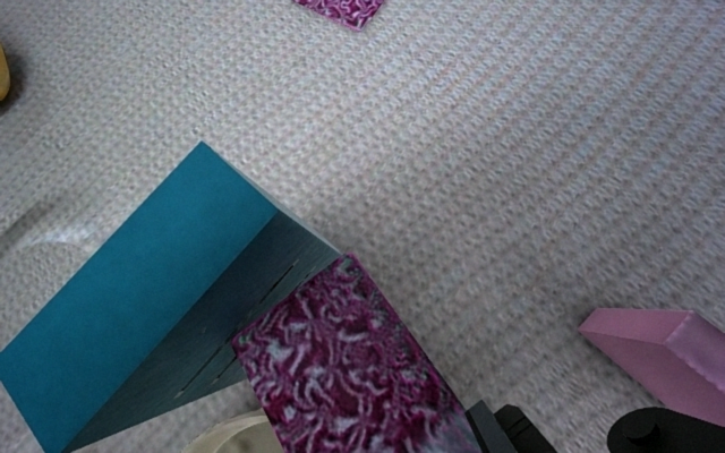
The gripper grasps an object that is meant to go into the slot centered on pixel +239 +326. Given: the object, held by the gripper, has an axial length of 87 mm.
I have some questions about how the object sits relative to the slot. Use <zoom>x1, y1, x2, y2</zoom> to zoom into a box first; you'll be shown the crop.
<zoom>90, 43, 500, 453</zoom>
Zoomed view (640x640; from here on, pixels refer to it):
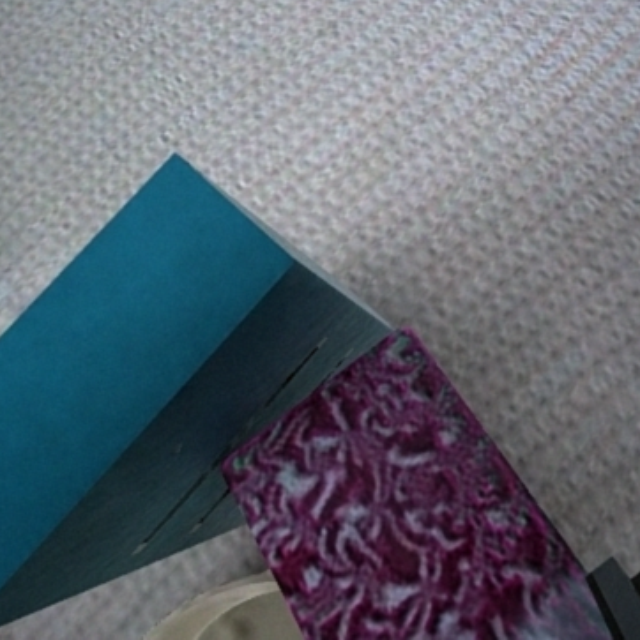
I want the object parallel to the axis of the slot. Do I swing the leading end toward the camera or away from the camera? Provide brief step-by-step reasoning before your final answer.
If it were straight, the object would be seen about 73° from end-on
It's seen about 71° from end-on
Its back end leans 73 - 71 = 2° toward the camera, so its leading end points away from the camera
Final answer: toward
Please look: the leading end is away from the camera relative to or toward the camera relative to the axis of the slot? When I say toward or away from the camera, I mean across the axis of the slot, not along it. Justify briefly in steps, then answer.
Leading end at (312, 393), slot at (233, 442)
Gap along the axis ≈ 5.7 mm
Pushed straight in, it lands at (296, 377)
Its miss has a component of 4.3 px toward the camera
Scale that way ≈ 1.35 px/mm
Offset = 4.3 / 1.35 = 3.2 mm
Final answer: toward
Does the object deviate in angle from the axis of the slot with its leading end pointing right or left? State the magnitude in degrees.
right, 14°
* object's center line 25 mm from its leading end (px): (366, 483)
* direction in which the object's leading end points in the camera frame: [-0.56, -0.74, 0.37]
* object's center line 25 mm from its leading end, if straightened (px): (387, 466)
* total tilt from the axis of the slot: 14°
